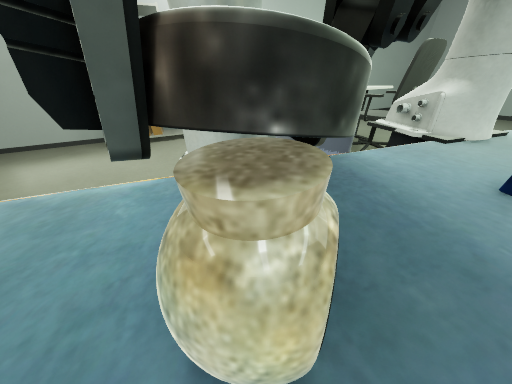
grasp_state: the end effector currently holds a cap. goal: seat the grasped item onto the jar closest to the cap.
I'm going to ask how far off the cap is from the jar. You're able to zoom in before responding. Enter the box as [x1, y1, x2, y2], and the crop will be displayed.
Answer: [90, 0, 390, 300]
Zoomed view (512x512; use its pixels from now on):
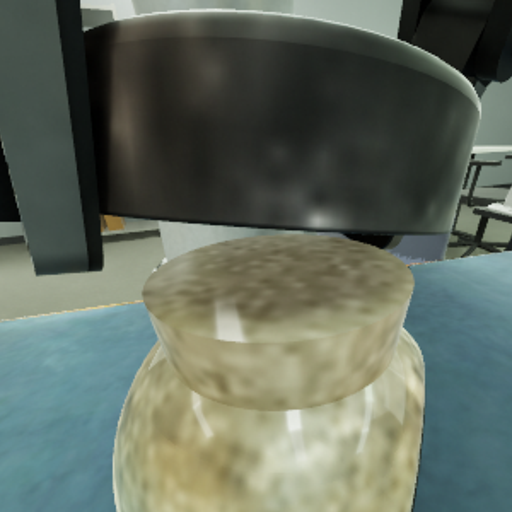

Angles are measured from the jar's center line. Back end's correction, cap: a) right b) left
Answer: b

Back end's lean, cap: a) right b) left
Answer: a

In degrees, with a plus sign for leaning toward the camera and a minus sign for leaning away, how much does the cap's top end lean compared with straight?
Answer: -10°

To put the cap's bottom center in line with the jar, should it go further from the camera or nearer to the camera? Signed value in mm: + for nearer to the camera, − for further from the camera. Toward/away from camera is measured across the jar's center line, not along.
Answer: 1.9

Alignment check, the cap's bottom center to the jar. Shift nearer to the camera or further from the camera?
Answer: Nearer

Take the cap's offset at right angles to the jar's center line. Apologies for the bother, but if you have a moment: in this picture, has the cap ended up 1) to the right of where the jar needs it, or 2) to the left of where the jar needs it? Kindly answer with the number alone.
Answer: 2
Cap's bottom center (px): [269, 217]
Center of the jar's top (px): [277, 268]
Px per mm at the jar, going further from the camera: 1.7
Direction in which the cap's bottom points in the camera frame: [-0.06, 0.92, 0.38]
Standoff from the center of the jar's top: 10.0 mm
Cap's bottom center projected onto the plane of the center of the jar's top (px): [272, 265]
